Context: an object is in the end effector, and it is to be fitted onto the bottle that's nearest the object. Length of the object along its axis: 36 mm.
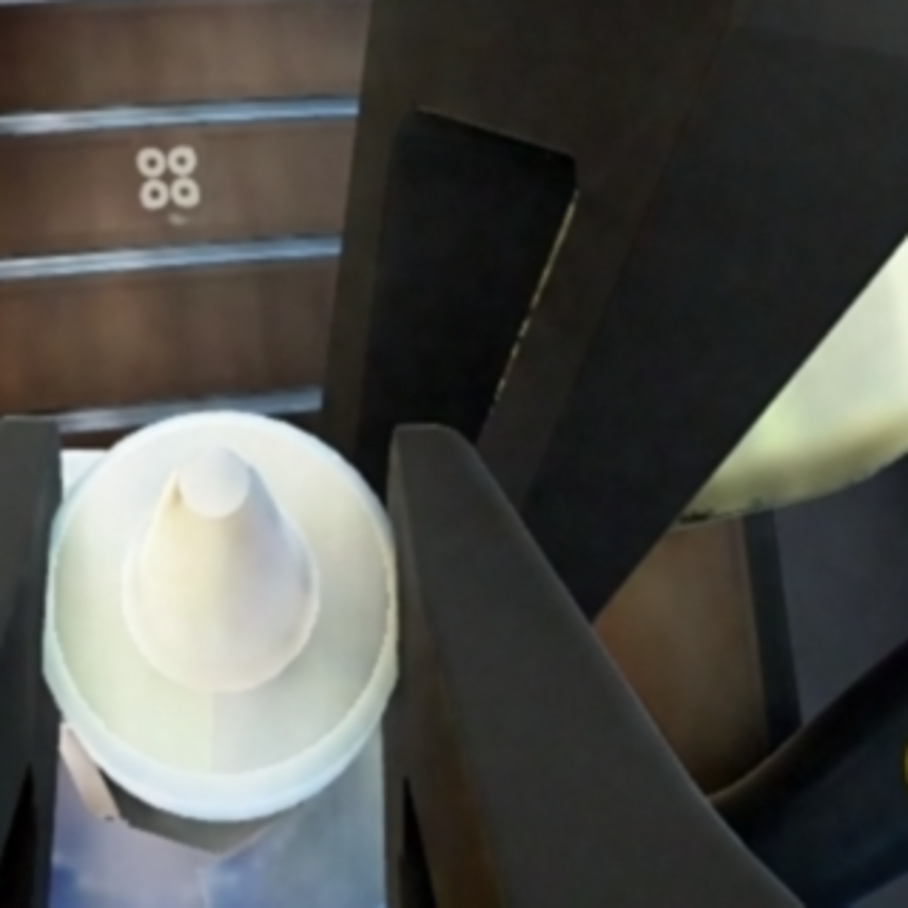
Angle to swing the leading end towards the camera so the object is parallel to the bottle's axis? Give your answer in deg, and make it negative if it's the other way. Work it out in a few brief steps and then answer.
Leading end at (222, 632)
30 mm back along its center line: (215, 510)
If it were straight, that would be at (452, 629)
The difference has a component of 226.7 px towards the camera
At about 26.72 px/mm, that's 226.7 / 26.72 = 8.5 mm
Its back end leans asin(8.5 / 30) = 16° that way, so its leading end points away from the camera
Answer: 16
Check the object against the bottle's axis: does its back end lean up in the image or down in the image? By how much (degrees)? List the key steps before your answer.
Leading end at (222, 632)
30 mm back along its center line: (215, 510)
If it were straight, that would be at (452, 629)
The difference has a component of 106.7 px up in the image
At about 29.43 px/mm, that's 106.7 / 29.43 = 3.6 mm
Its back end leans asin(3.6 / 30) = 7° that way, so its leading end points down in the image
Answer: Up, 7°
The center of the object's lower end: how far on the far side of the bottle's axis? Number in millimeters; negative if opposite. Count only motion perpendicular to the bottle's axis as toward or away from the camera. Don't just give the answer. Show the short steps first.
Leading end at (222, 632), bottle at (207, 713)
Gap along the axis ≈ 3.9 mm
Pushed straight on, it lands at (200, 632)
Its miss has a component of 10.0 px towards the camera
Scale that way ≈ 19.93 px/mm
Offset = 10.0 / 19.93 = 0.5 mm
Answer: -0.5
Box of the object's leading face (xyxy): [49, 455, 397, 820]
